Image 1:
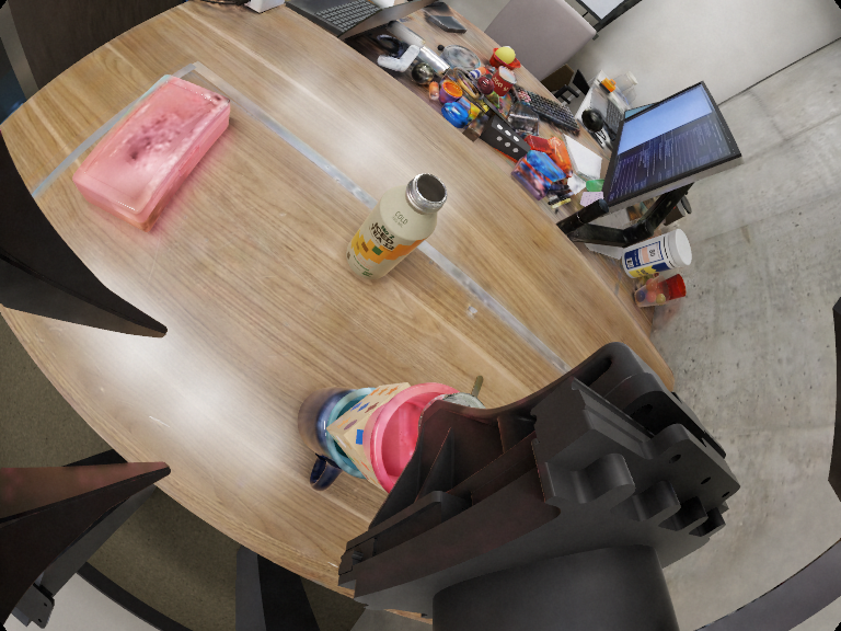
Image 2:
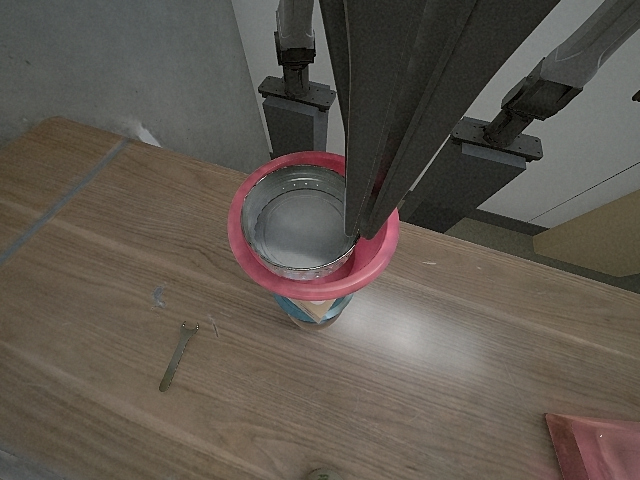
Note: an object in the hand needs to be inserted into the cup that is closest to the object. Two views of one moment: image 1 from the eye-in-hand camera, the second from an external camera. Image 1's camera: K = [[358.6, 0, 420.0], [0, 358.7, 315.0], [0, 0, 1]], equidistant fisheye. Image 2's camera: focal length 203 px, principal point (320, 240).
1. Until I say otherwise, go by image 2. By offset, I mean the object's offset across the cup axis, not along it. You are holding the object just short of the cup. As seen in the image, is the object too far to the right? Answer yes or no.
No

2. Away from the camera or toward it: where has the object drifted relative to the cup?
Toward it
